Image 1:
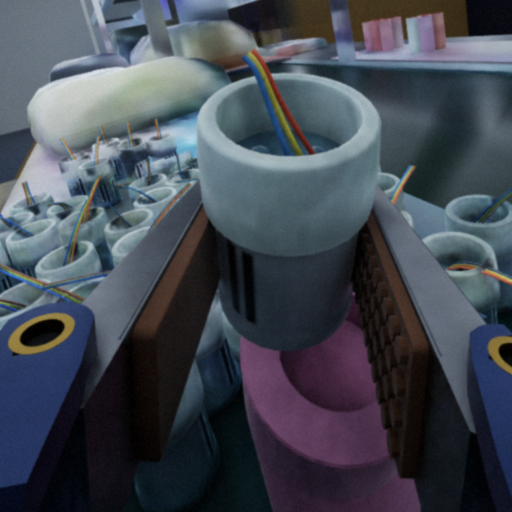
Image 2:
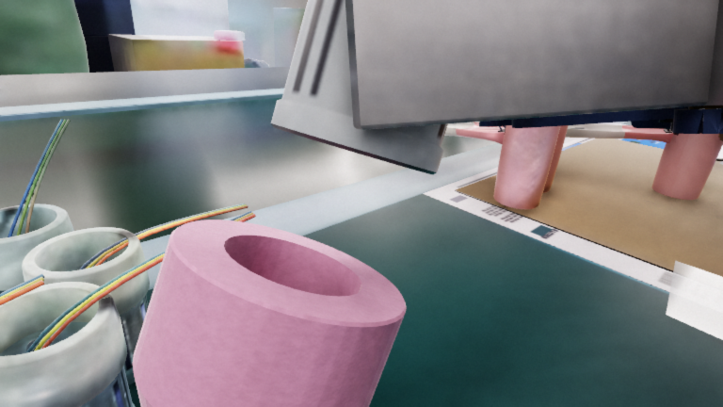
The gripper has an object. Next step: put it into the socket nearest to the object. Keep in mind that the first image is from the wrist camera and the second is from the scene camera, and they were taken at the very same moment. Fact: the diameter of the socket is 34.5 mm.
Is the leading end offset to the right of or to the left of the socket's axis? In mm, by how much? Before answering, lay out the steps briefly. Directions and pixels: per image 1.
Leading end at (285, 285), socket at (335, 343)
Gap along the axis ≈ 30.1 mm
Pushed straight in, it lands at (284, 343)
Its miss has a component of 50.8 px to the left
Scale that way ≈ 3.37 px/mm
Offset = 50.8 / 3.37 = 15.1 mm
=> Left, 15.1 mm

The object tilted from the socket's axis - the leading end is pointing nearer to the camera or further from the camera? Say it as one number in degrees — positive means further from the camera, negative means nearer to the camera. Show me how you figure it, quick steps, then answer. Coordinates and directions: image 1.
If it were straight, the object would be seen about 32° from end-on
It's seen about 36° from end-on
Its tail end leans 36 - 32 = 4° further from the camera, so its leading end points nearer to the camera
=> -4
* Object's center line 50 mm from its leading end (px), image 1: (288, 121)
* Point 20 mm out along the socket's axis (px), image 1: (341, 306)
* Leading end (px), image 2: (353, 151)
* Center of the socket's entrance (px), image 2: (295, 262)
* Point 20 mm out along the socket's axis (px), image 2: (322, 185)
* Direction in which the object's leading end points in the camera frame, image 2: [-0.28, 0.95, 0.13]
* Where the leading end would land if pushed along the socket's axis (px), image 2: (305, 288)
